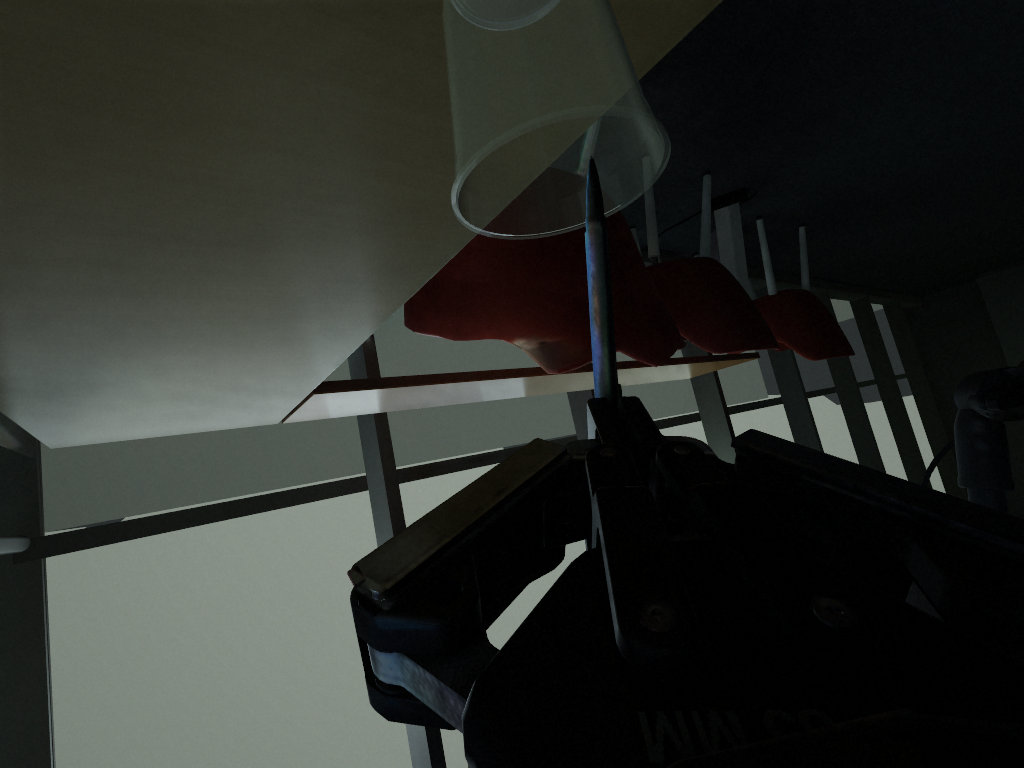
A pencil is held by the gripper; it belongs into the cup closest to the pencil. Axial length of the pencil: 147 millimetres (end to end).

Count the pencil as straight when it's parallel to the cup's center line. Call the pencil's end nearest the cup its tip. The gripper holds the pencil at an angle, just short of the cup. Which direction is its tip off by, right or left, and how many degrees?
Right, 9.8 degrees
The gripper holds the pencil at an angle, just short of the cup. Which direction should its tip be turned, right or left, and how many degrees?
Left, 9.8 degrees
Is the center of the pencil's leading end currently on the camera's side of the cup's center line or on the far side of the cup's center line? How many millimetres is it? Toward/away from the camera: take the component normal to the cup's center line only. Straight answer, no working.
19.5 mm to the camera's side
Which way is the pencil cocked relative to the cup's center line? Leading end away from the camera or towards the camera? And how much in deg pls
0.1° away
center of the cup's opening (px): (559, 187)
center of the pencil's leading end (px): (591, 156)
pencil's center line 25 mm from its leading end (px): (595, 217)
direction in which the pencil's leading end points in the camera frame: [-0.04, -0.99, 0.11]
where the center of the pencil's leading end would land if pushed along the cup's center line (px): (590, 150)
